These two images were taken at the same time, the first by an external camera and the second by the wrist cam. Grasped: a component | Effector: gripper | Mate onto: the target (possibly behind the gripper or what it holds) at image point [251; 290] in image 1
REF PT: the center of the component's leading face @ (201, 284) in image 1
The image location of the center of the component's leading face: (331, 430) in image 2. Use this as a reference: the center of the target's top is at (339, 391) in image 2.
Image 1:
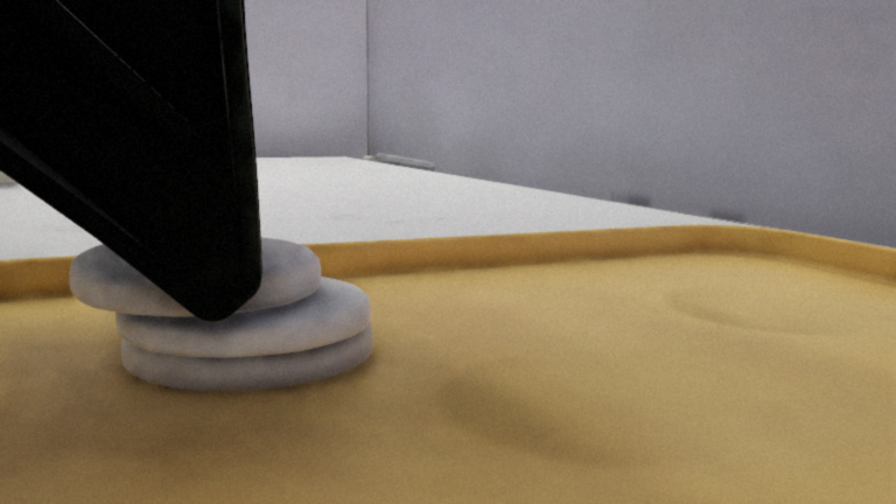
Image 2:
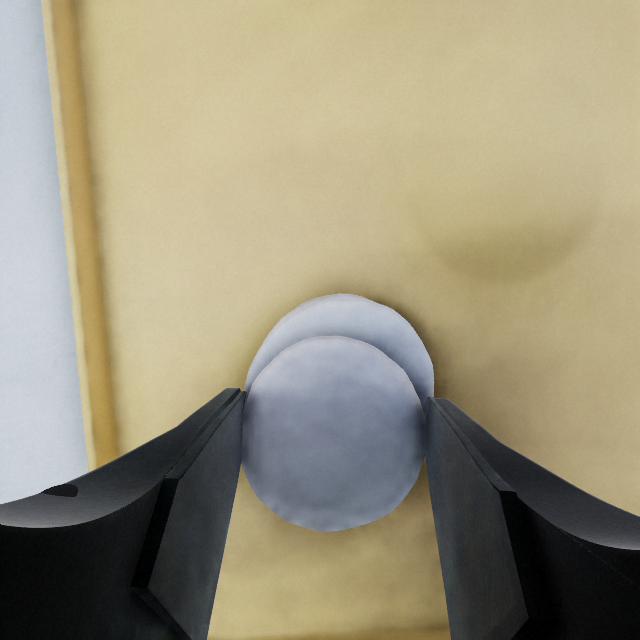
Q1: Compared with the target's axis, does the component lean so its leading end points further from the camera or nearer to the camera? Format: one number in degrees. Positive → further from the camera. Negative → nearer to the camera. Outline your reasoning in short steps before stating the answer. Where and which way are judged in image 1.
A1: Leading end at (201, 284)
10 mm back along its center line: (200, 242)
If it were straight, that would be at (199, 242)
The difference has a component of 0.2 px nearer to the camera
At about 0.72 px/mm, that's 0.2 / 0.72 = 0.3 mm
Its tail end leans asin(0.3 / 10) = 2° that way, so its leading end points further from the camera
So: 2

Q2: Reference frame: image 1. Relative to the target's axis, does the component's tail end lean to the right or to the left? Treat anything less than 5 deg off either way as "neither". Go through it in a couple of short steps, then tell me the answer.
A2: Leading end at (201, 284)
10 mm back along its center line: (200, 242)
If it were straight, that would be at (199, 242)
The difference has a component of 1.2 px to the right
At about 4.59 px/mm, that's 1.2 / 4.59 = 0.3 mm
Its tail end leans asin(0.3 / 10) = 2° that way, so its leading end points to the left
So: neither
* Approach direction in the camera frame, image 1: [-0.02, 0.98, 0.18]
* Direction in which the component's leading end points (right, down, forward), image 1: [-0.05, 0.98, 0.19]
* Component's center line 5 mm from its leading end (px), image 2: (332, 434)
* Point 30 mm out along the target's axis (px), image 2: (342, 415)
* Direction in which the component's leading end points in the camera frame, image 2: [-0.01, -0.03, 1.00]
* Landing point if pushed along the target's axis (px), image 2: (331, 429)
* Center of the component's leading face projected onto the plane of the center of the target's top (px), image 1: (201, 290)
